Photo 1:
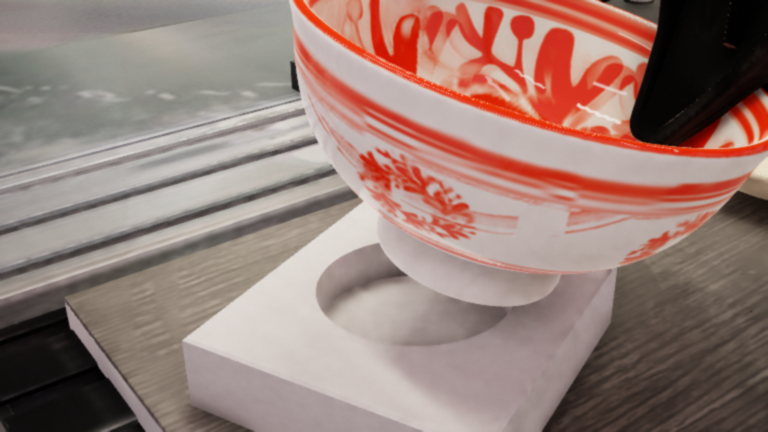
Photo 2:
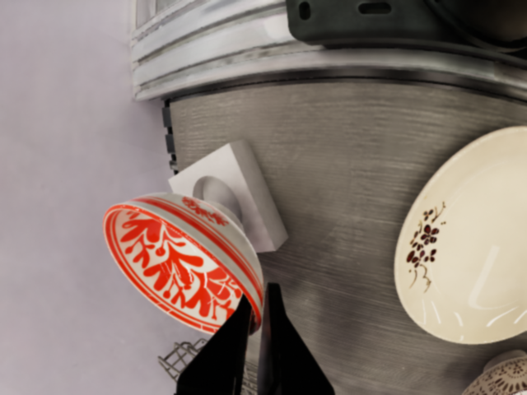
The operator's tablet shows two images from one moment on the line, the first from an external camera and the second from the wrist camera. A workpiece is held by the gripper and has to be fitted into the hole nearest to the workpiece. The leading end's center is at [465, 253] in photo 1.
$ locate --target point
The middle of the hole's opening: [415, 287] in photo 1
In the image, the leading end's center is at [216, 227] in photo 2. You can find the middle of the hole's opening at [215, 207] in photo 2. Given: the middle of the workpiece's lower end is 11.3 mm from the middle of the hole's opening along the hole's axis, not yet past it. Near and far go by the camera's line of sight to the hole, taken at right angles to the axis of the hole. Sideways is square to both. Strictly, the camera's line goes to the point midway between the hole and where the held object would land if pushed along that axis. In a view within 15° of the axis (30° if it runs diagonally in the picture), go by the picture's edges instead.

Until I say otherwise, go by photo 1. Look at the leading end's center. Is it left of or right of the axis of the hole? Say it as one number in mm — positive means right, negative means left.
+13.2

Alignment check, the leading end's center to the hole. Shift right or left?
left

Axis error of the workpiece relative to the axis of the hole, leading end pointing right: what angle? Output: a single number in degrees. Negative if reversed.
-14

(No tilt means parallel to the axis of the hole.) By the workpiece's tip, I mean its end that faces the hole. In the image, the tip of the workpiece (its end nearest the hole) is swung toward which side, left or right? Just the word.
left
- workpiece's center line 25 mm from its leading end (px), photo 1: [493, 169]
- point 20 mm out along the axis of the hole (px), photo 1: [415, 221]
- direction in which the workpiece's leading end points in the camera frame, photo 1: [-0.24, 0.85, 0.47]
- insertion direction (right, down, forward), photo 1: [0.01, 0.88, 0.47]
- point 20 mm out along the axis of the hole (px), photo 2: [197, 218]
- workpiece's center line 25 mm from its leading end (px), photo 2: [199, 248]
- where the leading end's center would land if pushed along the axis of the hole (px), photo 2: [225, 220]
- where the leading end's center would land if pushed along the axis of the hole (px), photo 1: [464, 290]

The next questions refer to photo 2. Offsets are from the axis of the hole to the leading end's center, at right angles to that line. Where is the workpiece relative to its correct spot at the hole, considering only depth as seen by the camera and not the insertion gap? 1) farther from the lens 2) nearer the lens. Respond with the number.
2

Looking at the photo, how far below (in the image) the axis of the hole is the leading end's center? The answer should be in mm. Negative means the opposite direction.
+12.9
